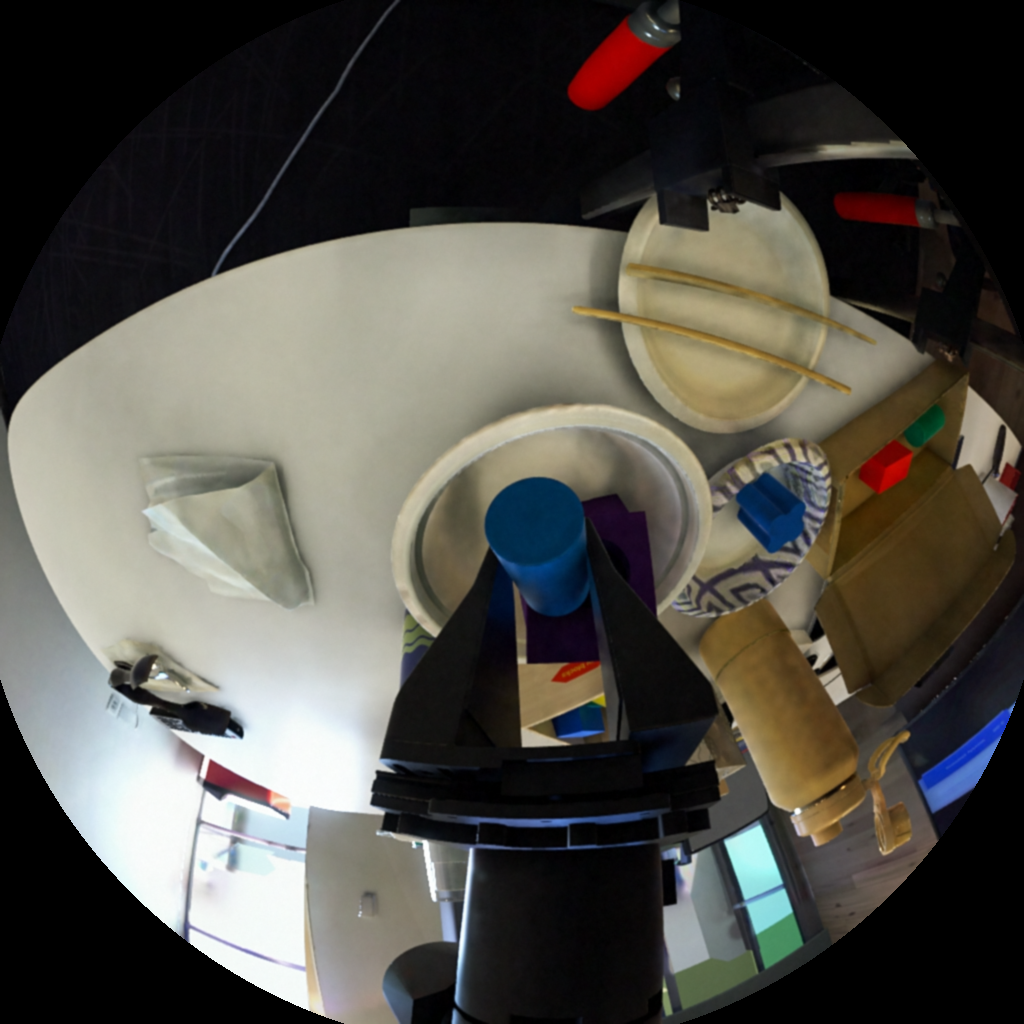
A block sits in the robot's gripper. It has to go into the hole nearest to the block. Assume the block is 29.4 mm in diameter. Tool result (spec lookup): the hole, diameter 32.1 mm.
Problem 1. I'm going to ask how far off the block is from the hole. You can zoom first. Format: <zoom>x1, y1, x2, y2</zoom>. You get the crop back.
<zoom>440, 470, 660, 690</zoom>
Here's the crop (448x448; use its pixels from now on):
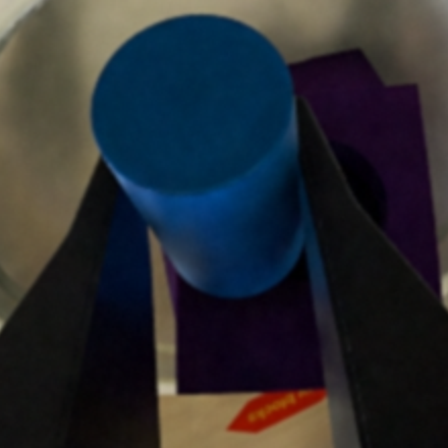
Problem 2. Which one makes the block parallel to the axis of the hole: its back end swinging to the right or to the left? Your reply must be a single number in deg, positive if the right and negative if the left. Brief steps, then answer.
Leading end at (235, 231)
50 mm back along its center line: (199, 126)
If it were straight, that would be at (209, 161)
The difference has a component of 10.0 px to the left
At about 6.63 px/mm, that's 10.0 / 6.63 = 1.5 mm
Its back end leans asin(1.5 / 50) = 2° that way, so its leading end points to the right
So: +2
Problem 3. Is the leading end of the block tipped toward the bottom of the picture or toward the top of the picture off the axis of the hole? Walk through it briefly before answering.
Leading end at (235, 231)
50 mm back along its center line: (199, 126)
If it were straight, that would be at (209, 161)
The difference has a component of 36.7 px toward the top of the picture
At about 6.3 px/mm, that's 36.7 / 6.3 = 5.8 mm
Its back end leans asin(5.8 / 50) = 7° that way, so its leading end points toward the bottom of the picture
So: down
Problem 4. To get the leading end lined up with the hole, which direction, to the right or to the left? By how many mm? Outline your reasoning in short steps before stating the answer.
Leading end at (235, 231), hole at (314, 208)
Gap along the axis ≈ 3.4 mm
Pushed straight in, it lands at (236, 234)
Its miss has a component of 79.3 px to the left
Scale that way ≈ 4.63 px/mm
Offset = 79.3 / 4.63 = 17.1 mm
So: right, 17.1 mm
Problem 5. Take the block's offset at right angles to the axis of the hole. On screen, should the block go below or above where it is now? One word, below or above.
above
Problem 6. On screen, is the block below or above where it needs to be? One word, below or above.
below
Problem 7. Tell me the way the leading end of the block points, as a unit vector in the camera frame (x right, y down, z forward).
[0.21, 0.49, 0.84]
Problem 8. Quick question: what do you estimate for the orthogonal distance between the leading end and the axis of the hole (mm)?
17.7 mm
